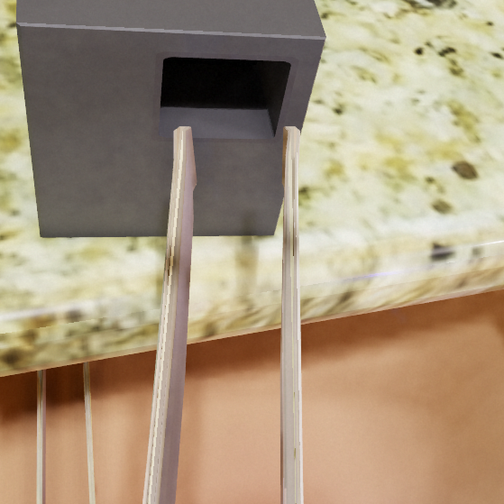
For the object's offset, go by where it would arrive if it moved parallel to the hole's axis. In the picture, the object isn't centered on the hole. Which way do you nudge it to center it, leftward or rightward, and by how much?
Leftward, 1.0 mm
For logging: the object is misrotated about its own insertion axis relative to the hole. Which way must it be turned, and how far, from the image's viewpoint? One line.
clockwise 10 degrees
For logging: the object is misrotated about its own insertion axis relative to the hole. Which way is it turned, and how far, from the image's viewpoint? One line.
counterclockwise 10 degrees
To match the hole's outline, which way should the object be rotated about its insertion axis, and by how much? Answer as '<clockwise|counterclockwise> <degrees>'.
clockwise 10
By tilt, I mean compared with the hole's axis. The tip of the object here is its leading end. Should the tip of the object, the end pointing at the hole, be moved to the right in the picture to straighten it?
No
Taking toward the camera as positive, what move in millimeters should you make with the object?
-4.1 mm
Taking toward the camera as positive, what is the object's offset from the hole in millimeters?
4.1 mm
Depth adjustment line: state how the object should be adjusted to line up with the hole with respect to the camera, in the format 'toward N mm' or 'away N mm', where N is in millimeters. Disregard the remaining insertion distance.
away 4.1 mm
